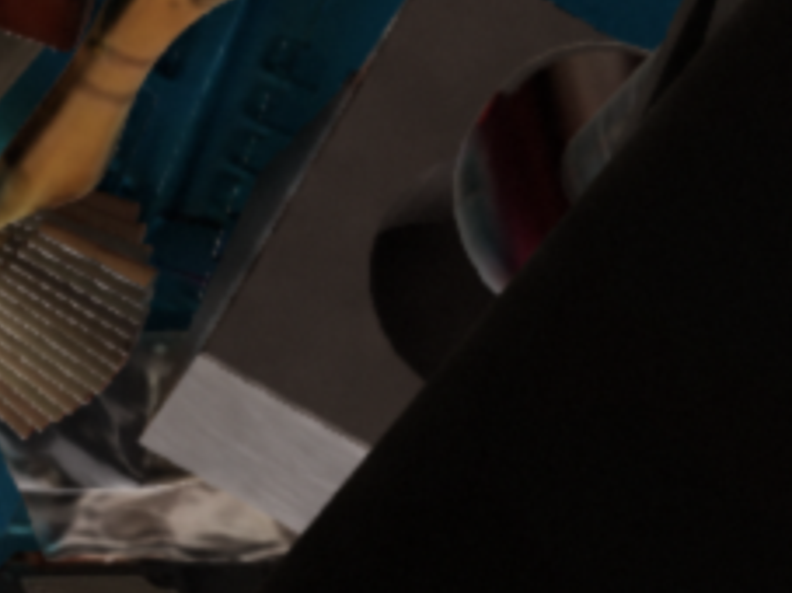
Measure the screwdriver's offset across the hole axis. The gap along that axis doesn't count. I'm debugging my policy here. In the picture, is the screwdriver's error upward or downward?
Downward
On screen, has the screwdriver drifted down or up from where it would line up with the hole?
Down
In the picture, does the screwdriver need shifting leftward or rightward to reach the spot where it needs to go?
It needs shifting rightward.
